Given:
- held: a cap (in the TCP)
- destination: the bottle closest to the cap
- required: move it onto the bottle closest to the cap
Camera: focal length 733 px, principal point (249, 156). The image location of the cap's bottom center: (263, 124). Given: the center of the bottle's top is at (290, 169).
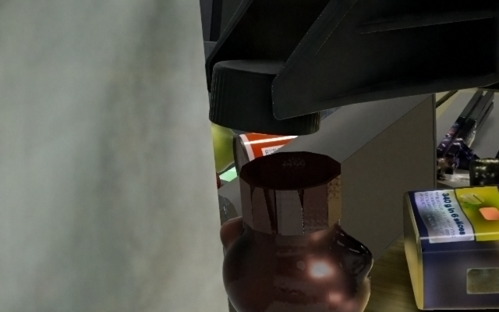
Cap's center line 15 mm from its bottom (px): (267, 81)
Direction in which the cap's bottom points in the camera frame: [-0.09, 0.96, 0.26]
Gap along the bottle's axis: 11 mm
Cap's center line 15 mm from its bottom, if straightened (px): (260, 82)
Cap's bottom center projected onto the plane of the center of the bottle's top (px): (265, 153)
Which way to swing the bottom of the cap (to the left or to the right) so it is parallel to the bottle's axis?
Right
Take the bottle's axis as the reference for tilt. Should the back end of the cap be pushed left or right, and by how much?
Left, 9°
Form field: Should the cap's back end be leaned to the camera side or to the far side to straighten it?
The back end should be leaned 7° to the camera side.
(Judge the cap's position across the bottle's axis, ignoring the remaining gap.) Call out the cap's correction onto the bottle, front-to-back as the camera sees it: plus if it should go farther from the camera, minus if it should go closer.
-16 mm
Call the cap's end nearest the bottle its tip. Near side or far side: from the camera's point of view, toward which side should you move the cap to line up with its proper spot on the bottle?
Near side
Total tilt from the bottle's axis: 11°
